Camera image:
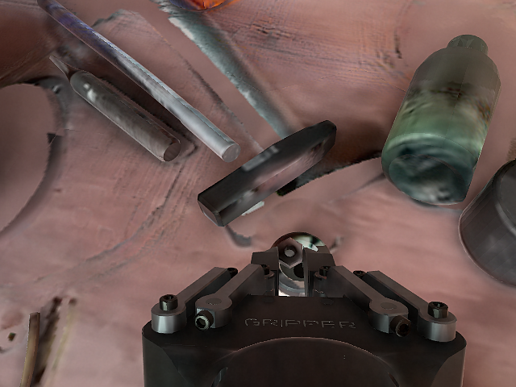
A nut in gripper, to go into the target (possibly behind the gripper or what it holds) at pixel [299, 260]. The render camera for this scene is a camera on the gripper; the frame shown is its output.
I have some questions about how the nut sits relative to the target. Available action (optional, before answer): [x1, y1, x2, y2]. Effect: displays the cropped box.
[240, 220, 360, 340]
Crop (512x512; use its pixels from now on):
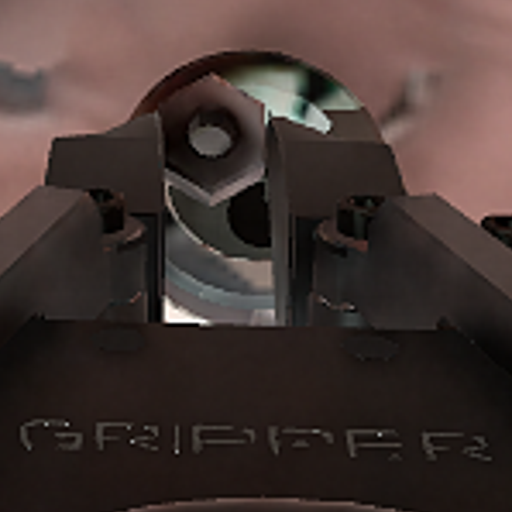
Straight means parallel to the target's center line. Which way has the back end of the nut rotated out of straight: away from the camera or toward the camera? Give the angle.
Toward the camera, 10.1°
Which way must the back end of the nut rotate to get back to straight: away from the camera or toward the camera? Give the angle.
Away from the camera, 10.1°
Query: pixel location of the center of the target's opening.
(254, 170)
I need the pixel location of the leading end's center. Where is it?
(209, 148)
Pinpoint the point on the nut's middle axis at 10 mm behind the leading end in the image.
(211, 131)
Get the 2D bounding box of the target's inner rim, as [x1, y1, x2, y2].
[162, 86, 347, 259]
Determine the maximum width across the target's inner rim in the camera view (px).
187
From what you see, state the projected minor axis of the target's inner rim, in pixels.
172
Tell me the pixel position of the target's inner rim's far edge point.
(263, 86)
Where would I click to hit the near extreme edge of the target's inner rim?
(244, 259)
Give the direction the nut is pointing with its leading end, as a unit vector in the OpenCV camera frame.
[0.04, 0.36, 0.93]
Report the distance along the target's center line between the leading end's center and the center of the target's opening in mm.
6.4 mm
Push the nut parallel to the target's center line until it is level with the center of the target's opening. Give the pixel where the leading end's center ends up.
(208, 167)
